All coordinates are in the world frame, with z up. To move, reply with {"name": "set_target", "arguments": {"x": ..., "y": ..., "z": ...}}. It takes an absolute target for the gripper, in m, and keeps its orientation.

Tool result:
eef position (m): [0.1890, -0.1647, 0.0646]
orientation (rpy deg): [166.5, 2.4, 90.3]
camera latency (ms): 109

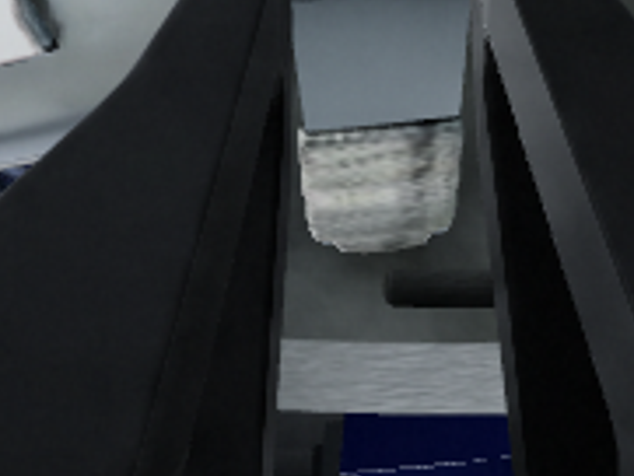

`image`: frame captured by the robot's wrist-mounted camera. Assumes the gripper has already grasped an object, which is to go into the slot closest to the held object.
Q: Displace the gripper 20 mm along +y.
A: {"name": "set_target", "arguments": {"x": 0.1890, "y": -0.1447, "z": 0.0646}}
